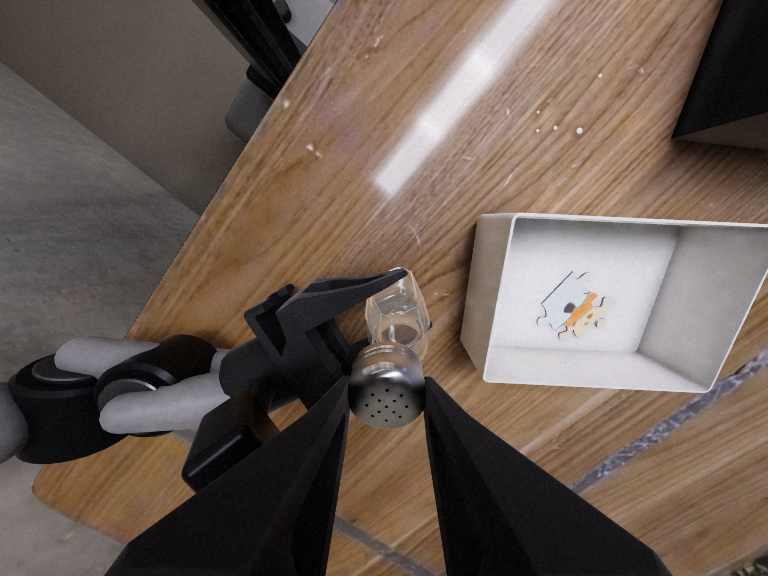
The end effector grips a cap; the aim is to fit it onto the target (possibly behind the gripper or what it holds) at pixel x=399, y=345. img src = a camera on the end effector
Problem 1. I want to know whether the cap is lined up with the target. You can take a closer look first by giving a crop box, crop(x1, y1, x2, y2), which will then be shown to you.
crop(310, 280, 440, 410)
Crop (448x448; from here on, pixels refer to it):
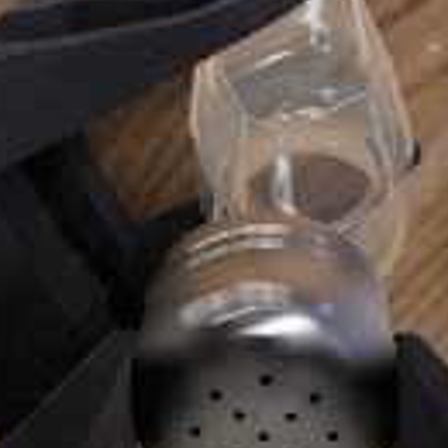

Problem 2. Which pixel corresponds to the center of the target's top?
(309, 226)

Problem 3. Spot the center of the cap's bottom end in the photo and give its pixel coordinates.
(265, 312)

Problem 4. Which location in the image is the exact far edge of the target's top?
(311, 311)

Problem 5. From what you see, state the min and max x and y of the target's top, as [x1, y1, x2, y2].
[214, 138, 406, 309]

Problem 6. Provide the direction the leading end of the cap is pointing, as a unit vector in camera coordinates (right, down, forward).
[0.02, -0.37, 0.93]

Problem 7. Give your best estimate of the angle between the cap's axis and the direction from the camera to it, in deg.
40.3

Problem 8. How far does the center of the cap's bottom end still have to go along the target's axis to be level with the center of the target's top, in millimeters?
15.5 mm

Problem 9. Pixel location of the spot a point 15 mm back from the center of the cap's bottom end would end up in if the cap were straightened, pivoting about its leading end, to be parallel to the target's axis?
(264, 385)

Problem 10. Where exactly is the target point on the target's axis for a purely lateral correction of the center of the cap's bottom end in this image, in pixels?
(314, 282)

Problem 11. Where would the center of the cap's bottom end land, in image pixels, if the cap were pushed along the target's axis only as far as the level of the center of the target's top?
(266, 253)

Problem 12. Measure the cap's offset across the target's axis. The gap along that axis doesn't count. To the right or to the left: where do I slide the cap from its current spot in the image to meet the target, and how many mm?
To the right, 6.8 mm

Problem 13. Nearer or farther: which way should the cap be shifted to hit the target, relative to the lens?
Nearer

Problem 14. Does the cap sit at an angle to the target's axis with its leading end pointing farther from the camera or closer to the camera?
Closer

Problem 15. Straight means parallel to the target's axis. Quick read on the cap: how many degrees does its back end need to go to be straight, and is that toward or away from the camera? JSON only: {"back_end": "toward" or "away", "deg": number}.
{"back_end": "toward", "deg": 5.8}
